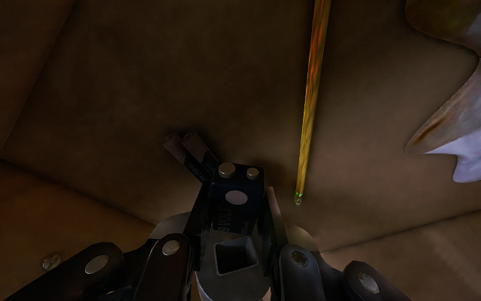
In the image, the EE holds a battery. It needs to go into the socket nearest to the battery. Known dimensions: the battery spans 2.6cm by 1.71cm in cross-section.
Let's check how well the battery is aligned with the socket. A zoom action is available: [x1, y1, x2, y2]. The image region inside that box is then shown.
[180, 111, 370, 301]
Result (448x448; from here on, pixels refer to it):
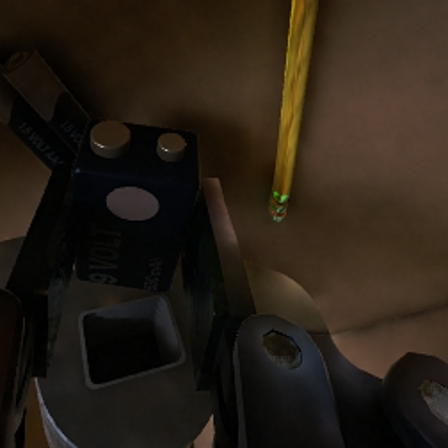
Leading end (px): [126, 259]
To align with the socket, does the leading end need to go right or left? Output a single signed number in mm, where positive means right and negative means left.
+5.7
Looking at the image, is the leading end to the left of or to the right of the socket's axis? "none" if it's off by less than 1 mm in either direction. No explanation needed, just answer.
Left
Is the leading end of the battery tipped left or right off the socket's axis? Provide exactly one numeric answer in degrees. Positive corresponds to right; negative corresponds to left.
+1.0
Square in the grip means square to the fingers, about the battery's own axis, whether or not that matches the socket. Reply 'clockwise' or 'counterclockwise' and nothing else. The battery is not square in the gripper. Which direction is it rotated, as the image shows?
clockwise
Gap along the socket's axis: 29.6 mm
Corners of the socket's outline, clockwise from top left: [81, 315], [164, 296], [183, 360], [90, 386]
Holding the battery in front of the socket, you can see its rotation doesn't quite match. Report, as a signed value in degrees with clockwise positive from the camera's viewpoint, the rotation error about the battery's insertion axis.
+20.8 degrees
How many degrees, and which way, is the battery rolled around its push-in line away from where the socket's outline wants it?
20.8° clockwise.
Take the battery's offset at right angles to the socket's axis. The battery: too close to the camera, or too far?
Too far
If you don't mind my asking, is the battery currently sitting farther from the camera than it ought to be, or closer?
farther
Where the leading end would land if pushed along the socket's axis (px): [118, 306]
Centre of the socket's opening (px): [131, 337]
